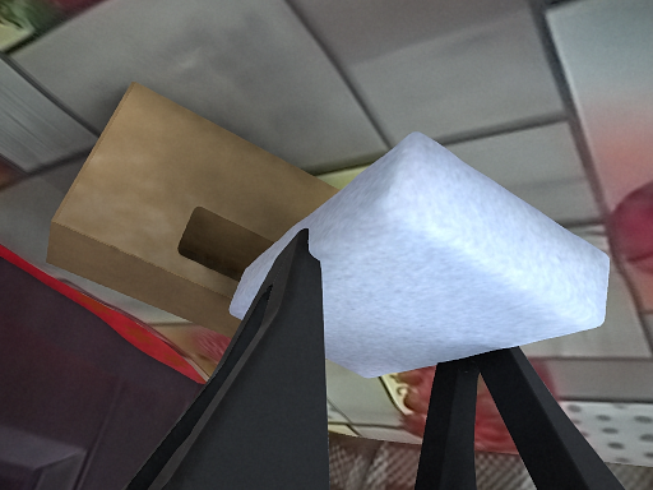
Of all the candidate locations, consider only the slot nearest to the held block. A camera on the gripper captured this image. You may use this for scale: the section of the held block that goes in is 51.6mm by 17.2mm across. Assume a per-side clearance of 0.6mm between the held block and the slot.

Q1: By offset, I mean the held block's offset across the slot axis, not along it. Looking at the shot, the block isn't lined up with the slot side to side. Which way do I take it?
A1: Left
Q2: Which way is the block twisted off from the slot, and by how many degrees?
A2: Clockwise, 2.1°
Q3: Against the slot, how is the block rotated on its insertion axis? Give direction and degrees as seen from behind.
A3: Clockwise 2.1°
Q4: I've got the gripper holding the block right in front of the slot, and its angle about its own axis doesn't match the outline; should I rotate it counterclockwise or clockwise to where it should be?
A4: Rotate it 2.1° counterclockwise.
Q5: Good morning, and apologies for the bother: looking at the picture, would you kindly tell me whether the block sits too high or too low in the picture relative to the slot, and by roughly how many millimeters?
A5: Too low, by 20.3 mm
